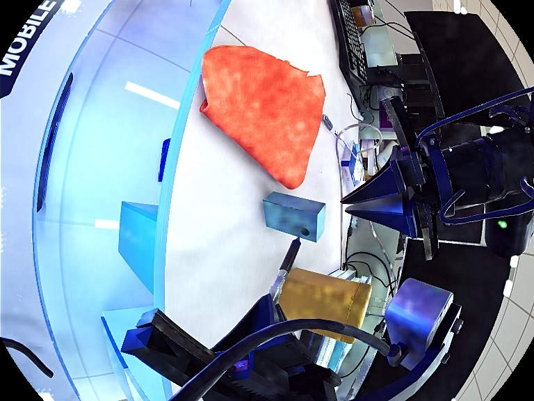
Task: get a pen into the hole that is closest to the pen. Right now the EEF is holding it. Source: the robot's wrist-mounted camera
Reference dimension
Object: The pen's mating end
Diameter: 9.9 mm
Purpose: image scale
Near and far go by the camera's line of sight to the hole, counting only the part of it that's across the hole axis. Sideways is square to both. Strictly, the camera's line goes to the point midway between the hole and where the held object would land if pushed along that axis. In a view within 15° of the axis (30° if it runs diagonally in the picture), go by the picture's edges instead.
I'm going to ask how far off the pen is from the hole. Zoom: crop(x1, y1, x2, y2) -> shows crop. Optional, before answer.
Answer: crop(260, 180, 360, 280)
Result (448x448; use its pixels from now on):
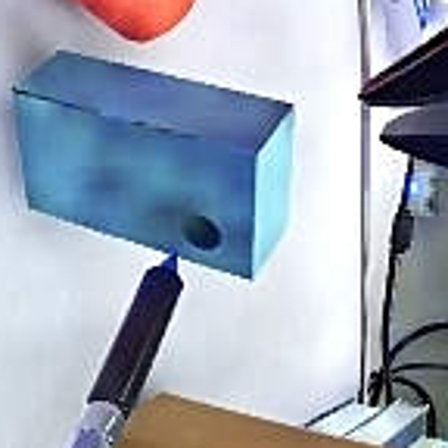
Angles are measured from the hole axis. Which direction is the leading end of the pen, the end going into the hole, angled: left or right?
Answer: left
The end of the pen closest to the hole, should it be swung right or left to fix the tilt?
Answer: It should be swung right.
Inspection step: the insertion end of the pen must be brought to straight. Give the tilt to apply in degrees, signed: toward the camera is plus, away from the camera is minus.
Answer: 6°
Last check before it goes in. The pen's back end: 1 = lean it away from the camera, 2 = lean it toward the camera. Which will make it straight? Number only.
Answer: 1
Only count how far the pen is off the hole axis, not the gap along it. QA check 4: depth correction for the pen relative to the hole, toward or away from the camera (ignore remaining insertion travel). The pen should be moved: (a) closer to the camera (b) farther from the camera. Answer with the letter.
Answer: a
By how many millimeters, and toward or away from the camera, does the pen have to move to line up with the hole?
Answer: 5 mm toward the camera.
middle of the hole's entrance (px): [200, 232]
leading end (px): [175, 253]
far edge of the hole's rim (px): [191, 244]
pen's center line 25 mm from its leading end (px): [145, 323]
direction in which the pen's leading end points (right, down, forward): [0.38, -0.50, 0.78]
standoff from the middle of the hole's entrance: 6 mm
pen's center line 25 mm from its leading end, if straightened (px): [123, 317]
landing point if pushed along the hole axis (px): [186, 238]
